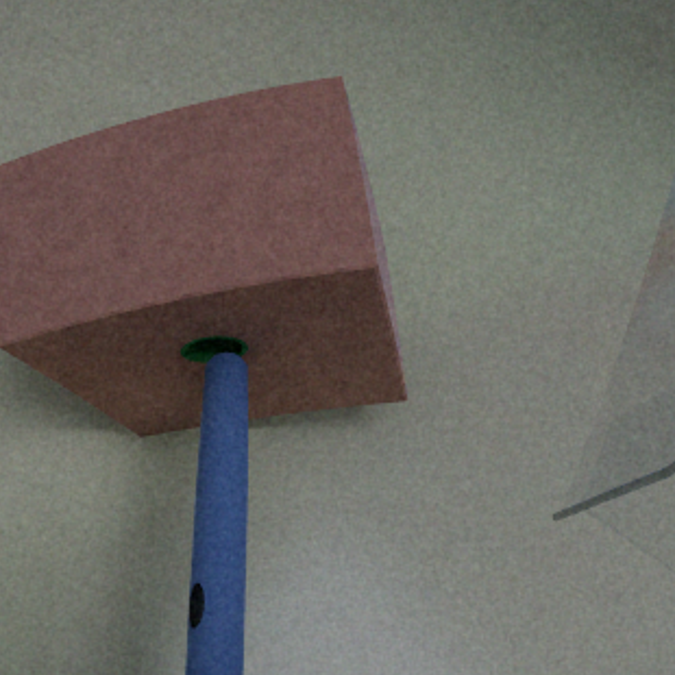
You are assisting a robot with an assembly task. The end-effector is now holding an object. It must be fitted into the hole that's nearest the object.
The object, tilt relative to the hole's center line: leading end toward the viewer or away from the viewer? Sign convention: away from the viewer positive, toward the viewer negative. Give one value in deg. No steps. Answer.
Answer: +11.9

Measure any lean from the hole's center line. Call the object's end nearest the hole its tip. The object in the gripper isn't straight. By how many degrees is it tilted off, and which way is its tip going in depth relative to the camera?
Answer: 11.9°, tip away from the camera

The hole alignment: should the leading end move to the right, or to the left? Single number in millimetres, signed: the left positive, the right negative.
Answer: +2.7

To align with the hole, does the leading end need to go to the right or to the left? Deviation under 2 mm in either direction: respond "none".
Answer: Left

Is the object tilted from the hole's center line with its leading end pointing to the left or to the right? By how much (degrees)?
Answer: 5.8 deg right

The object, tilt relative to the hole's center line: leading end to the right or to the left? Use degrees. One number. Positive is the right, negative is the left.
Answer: +5.8

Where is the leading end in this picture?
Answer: [226, 361]

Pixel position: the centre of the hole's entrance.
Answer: [214, 350]

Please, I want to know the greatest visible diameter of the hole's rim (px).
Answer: 57

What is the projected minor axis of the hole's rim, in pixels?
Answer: 22

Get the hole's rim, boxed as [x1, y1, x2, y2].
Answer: [185, 338, 242, 360]

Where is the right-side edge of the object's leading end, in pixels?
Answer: [246, 361]

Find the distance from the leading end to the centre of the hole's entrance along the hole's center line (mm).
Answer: 2.4

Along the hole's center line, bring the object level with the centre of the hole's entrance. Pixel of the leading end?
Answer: [226, 352]

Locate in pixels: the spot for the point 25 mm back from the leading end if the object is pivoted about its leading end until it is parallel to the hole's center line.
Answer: [235, 457]
